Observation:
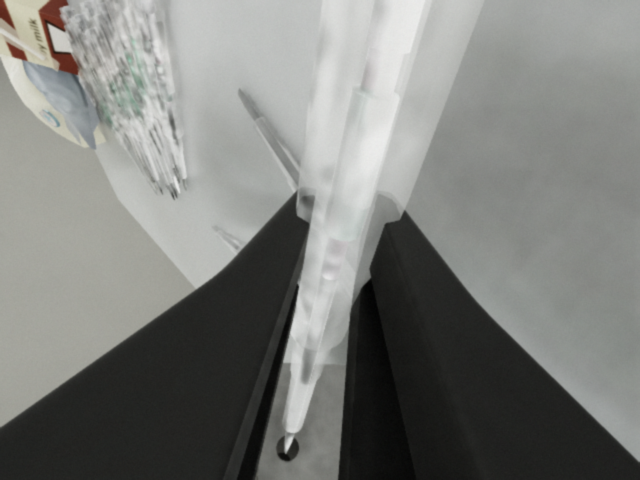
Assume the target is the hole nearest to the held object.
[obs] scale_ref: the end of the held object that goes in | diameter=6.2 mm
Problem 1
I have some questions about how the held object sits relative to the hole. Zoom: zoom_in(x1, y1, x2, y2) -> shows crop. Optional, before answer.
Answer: zoom_in(240, 380, 340, 480)
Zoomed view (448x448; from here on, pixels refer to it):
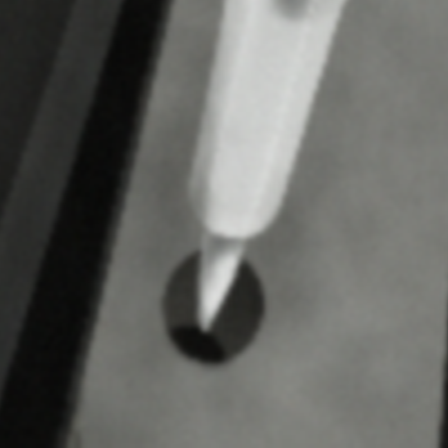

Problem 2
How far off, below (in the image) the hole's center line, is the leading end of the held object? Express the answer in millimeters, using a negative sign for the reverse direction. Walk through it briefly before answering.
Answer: Leading end at (208, 299), hole at (213, 305)
Gap along the axis ≈ 2.3 mm
Pushed straight in, it lands at (206, 304)
Its miss has a component of 0.2 px up in the image
Scale that way ≈ 15.91 px/mm
Offset = 0.2 / 15.91 = 0.0 mm
Answer: 0.0

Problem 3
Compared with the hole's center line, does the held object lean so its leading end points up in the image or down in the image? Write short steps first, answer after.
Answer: Leading end at (208, 299)
30 mm back along its center line: (261, 87)
If it were straight, that would be at (242, 210)
The difference has a component of 126.9 px up in the image
At about 18.71 px/mm, that's 126.9 / 18.71 = 6.8 mm
Its rear end leans asin(6.8 / 30) = 13° that way, so its leading end points down in the image
Answer: Down

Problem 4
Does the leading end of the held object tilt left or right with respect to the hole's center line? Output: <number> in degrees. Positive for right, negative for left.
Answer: -2
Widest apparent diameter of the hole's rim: 116 px
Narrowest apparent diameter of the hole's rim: 102 px
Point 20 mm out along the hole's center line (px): (235, 252)
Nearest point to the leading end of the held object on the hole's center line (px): (215, 299)
